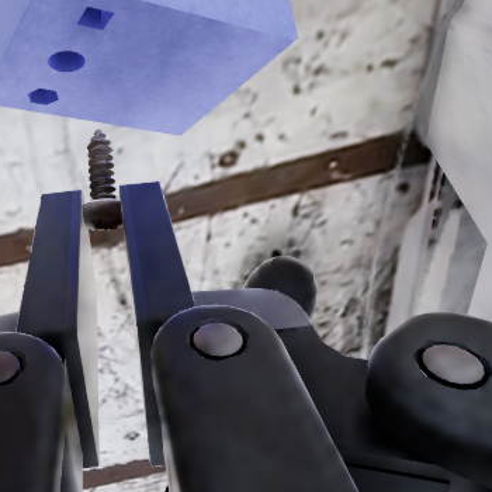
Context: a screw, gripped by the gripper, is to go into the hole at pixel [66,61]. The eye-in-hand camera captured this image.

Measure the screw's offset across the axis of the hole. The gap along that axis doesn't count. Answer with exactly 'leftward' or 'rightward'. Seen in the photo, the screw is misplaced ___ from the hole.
rightward

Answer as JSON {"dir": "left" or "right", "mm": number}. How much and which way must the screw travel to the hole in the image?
{"dir": "left", "mm": 4.8}

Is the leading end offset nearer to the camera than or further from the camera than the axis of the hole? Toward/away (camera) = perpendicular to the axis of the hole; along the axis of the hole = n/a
further

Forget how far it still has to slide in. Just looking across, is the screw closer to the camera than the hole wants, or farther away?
farther away

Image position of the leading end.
[98, 130]

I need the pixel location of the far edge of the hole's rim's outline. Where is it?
[67, 72]

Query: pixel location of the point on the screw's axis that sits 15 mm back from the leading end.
[103, 214]

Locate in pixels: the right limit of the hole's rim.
[85, 61]

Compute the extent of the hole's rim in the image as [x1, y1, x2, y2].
[47, 50, 85, 72]

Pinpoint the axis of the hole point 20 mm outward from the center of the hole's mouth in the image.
[70, 167]

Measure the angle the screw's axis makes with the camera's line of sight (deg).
62 degrees

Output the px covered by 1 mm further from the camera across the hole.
3.3

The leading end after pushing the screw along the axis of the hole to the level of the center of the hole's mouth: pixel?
[94, 65]
